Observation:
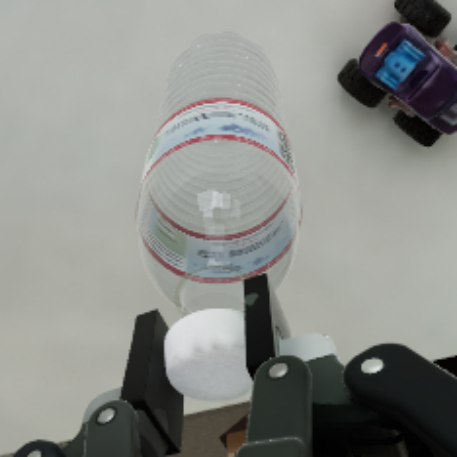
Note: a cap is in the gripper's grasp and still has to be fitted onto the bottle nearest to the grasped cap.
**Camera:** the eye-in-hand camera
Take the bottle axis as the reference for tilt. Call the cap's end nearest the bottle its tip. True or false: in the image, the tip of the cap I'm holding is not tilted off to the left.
False
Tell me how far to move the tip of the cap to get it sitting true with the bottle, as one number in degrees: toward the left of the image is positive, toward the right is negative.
-4°
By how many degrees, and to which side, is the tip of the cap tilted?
4° to the left
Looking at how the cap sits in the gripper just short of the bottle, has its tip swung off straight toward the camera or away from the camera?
Its tip has swung 6° toward the camera.
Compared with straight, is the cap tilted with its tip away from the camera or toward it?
It's tilted with its tip toward the camera.
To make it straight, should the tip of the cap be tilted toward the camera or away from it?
The tip should be tilted 6° away from the camera.
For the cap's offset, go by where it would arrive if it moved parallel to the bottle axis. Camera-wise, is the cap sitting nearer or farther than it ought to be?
nearer
